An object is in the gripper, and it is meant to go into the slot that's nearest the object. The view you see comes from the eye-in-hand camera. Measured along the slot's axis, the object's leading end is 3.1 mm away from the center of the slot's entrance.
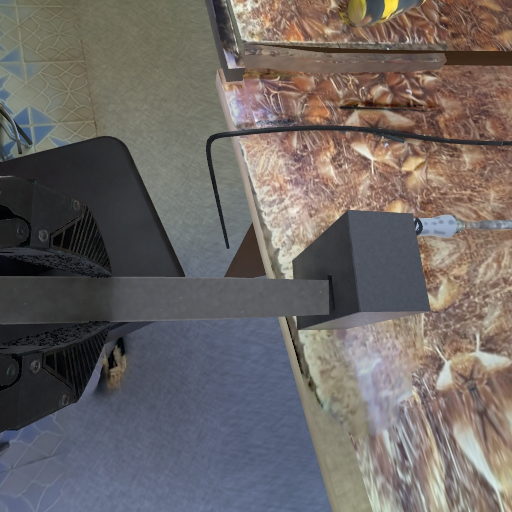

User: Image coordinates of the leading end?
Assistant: [327, 297]
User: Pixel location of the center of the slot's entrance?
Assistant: [331, 292]
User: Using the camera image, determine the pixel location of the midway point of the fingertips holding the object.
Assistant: [99, 299]
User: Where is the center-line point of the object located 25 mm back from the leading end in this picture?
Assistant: [289, 297]
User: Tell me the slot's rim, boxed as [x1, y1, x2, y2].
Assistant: [327, 272, 335, 311]
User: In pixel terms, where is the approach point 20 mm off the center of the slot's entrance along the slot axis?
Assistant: [301, 292]
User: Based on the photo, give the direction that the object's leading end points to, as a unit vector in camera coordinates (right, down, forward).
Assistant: [0.98, 0.01, 0.21]
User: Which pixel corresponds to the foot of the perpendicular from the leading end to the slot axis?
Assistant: [326, 292]
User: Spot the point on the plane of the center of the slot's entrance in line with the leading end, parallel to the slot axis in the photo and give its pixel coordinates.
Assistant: [331, 297]
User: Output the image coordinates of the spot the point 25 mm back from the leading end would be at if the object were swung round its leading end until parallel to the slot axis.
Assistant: [289, 297]
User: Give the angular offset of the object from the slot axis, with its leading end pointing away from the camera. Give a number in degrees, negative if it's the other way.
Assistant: 0
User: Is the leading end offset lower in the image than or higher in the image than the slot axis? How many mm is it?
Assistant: Lower, 3 mm
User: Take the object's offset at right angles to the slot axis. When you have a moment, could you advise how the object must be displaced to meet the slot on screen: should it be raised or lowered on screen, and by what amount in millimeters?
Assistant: Raised, 3 mm
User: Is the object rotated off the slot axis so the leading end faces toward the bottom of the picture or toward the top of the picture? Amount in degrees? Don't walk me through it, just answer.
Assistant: 0°
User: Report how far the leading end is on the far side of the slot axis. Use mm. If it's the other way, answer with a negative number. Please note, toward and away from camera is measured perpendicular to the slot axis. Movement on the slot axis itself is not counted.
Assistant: -1
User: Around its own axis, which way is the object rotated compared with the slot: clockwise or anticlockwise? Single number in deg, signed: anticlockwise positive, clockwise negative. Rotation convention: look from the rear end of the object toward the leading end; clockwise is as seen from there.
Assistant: -12
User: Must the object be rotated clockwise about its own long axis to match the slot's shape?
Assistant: No
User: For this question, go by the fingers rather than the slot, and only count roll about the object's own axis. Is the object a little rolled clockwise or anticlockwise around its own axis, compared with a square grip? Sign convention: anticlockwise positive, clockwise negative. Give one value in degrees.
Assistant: -1
